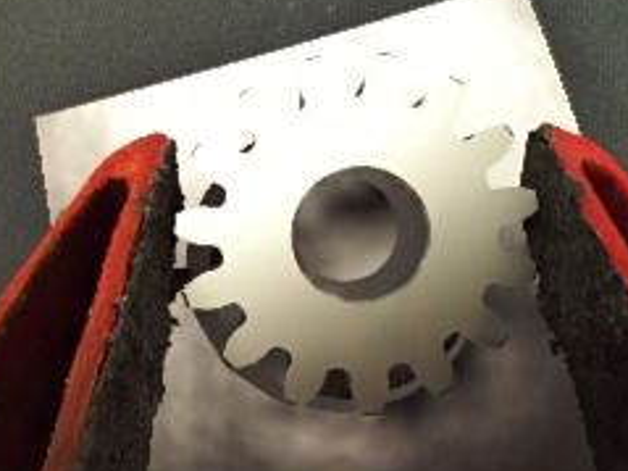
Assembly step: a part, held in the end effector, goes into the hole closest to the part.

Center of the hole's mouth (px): (335, 262)
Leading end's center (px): (345, 229)
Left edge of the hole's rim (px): (185, 260)
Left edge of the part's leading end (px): (197, 230)
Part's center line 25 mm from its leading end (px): (361, 234)
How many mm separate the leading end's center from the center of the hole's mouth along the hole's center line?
Hard to tell when looking along the axis: roughly 4 to 17 mm. A side view would settle it.
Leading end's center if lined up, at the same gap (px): (331, 260)
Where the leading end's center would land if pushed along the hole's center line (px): (348, 232)
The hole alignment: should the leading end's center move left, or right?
Left
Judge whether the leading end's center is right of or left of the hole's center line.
Right
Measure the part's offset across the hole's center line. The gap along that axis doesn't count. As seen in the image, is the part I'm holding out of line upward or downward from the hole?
upward
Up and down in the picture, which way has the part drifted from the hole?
Up
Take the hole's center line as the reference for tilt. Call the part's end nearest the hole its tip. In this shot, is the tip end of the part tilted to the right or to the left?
It's tilted to the left.
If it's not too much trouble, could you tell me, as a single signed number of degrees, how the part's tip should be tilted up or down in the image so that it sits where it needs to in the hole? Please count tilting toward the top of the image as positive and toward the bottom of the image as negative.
-6.8°
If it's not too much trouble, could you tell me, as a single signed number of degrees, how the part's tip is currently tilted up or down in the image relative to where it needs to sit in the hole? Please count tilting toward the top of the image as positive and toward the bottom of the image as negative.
+6.8°
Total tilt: 10.7 degrees
